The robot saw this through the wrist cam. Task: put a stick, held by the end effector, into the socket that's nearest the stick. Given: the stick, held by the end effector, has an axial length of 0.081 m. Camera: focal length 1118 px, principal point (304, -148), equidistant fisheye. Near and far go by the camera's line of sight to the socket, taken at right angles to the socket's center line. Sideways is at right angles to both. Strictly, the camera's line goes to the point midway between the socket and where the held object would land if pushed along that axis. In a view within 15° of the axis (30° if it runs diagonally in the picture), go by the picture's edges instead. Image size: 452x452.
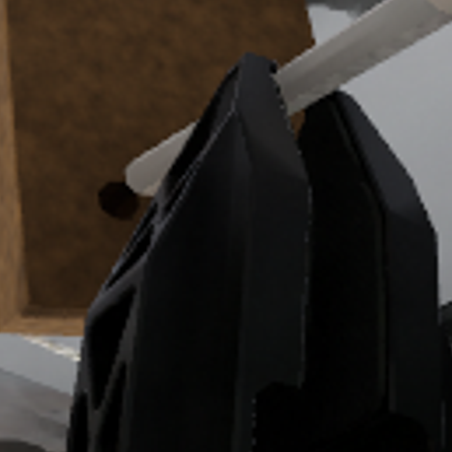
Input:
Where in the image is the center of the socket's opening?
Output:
(119, 199)
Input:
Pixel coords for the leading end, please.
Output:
(143, 176)
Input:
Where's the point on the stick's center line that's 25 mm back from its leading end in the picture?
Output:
(212, 136)
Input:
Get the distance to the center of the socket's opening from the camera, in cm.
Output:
20.6 cm
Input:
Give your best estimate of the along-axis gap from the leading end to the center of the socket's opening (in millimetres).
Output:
17
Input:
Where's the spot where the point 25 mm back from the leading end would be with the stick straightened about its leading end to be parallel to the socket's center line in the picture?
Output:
(213, 108)
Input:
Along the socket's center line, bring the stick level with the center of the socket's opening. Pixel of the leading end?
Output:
(103, 216)
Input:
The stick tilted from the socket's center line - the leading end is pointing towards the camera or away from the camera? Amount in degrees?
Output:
8° away
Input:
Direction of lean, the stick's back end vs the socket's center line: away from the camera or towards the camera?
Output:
towards
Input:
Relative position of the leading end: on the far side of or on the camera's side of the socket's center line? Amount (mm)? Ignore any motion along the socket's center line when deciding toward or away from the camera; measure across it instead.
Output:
5 mm to the camera's side
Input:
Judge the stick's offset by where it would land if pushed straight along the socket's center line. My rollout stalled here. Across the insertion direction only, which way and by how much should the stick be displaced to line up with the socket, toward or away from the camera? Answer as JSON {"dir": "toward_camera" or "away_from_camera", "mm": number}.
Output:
{"dir": "away_from_camera", "mm": 5}
